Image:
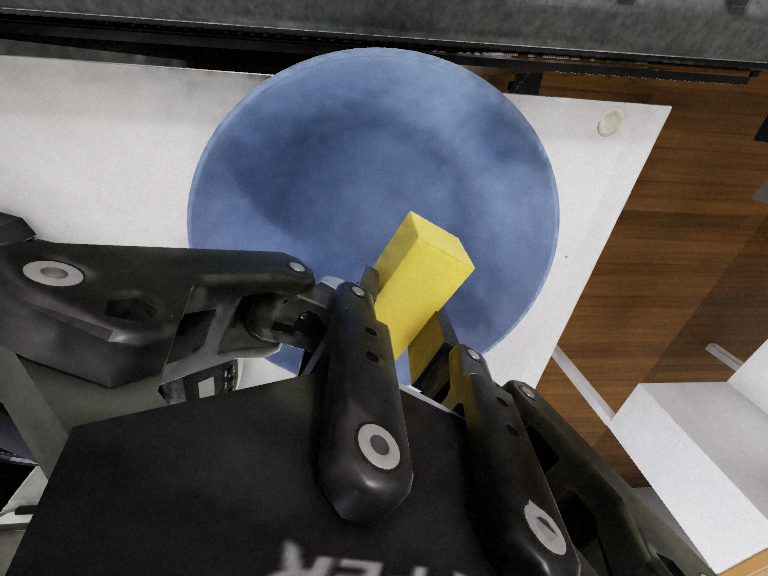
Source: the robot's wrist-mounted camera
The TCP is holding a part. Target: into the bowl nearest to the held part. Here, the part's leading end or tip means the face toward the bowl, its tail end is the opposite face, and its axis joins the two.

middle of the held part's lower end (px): (386, 291)
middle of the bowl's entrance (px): (379, 269)
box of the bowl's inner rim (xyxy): [191, 58, 551, 385]
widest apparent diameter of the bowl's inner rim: 361 px
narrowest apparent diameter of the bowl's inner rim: 327 px
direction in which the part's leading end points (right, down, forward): [-0.05, -0.57, 0.82]
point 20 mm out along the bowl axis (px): (382, 293)
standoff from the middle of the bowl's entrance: 4 mm
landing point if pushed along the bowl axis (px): (386, 287)
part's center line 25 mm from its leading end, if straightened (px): (391, 324)
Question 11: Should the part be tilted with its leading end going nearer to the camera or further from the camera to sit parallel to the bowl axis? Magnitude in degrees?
further, 1 degree
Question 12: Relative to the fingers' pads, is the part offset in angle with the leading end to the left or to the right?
left
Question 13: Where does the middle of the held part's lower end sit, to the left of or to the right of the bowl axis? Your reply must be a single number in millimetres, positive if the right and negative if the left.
+2
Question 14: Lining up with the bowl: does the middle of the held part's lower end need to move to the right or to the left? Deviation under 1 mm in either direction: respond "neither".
left
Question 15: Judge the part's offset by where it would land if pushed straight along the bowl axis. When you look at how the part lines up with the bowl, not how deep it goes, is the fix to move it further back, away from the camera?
No
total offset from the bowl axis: 11 mm
